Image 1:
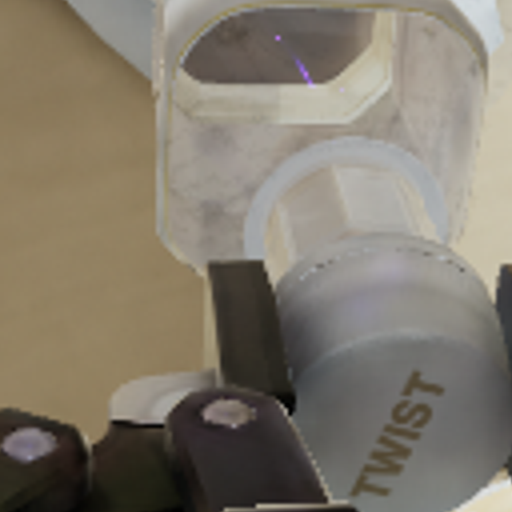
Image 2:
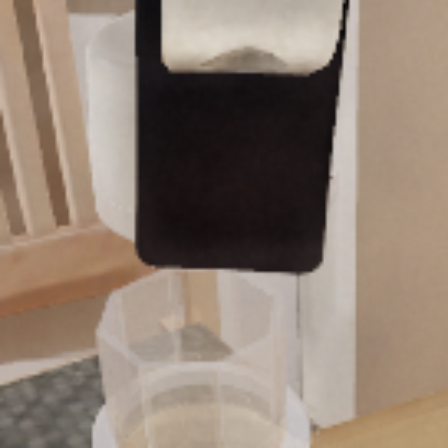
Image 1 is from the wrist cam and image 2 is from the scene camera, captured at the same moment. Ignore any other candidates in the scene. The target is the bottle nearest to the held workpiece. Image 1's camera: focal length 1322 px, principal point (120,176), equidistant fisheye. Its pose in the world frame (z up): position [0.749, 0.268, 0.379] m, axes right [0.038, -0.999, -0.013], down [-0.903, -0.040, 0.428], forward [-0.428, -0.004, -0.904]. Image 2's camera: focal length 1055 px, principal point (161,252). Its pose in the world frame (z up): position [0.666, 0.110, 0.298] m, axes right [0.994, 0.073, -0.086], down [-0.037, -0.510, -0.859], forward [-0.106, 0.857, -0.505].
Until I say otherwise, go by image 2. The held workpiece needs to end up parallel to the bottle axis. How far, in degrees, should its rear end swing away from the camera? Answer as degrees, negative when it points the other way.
-1

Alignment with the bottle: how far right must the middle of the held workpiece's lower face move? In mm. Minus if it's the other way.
-4.7

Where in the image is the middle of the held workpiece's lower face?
(216,190)

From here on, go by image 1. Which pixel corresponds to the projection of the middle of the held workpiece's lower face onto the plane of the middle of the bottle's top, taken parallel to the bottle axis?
(355,272)

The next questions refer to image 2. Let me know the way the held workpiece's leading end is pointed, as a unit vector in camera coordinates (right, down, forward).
[0.10, 0.87, 0.49]

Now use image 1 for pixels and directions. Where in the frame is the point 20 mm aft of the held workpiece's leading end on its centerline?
(397,432)

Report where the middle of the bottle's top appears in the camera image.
(365,300)

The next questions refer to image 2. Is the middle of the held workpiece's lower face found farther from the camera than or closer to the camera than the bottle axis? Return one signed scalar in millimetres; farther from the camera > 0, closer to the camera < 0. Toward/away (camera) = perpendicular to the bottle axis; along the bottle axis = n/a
1.5

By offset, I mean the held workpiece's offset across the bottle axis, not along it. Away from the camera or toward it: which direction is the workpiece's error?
Away from the camera.

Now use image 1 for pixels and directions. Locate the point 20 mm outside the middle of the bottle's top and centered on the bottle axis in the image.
(387,378)

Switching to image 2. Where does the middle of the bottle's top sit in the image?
(190,313)

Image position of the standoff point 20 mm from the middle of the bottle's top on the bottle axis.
(179,184)

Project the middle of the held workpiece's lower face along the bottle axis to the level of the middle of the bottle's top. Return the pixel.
(223,305)

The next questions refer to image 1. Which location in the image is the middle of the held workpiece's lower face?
(375,339)
